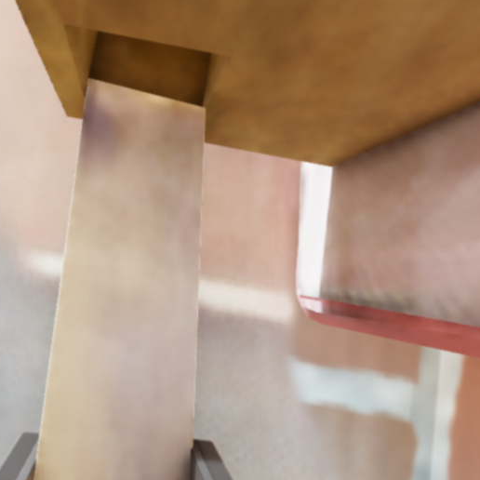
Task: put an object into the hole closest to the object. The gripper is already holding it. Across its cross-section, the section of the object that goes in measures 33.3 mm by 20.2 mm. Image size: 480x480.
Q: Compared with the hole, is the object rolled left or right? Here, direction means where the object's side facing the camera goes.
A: right
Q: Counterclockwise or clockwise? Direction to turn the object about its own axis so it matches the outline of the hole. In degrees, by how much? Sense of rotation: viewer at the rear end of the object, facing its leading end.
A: counterclockwise, 10°
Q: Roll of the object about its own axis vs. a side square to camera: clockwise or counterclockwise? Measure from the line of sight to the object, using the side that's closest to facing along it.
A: clockwise
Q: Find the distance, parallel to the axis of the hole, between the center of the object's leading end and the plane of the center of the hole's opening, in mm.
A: 5.2 mm
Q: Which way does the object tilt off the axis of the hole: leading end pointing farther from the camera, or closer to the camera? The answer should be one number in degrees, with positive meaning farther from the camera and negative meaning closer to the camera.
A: 6
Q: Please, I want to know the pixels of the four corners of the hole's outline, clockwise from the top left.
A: [63, 24], [232, 56], [200, 118], [83, 96]
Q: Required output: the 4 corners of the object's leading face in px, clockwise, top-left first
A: [87, 77], [206, 106], [179, 143], [85, 124]
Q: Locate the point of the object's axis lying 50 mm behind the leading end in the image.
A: [125, 280]
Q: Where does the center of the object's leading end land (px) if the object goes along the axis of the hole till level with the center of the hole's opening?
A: [144, 100]
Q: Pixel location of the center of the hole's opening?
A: [144, 80]
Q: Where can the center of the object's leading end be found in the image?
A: [141, 116]
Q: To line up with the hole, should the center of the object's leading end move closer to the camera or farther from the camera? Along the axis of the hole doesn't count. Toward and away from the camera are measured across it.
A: closer
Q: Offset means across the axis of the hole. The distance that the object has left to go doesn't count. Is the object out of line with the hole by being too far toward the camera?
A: No
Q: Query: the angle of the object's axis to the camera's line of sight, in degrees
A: 54°
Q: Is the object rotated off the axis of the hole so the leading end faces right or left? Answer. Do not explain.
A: left
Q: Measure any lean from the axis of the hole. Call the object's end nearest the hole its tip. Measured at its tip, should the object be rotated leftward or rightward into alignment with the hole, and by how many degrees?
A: Rightward, 5°
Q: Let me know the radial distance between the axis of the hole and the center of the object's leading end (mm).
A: 8.8 mm
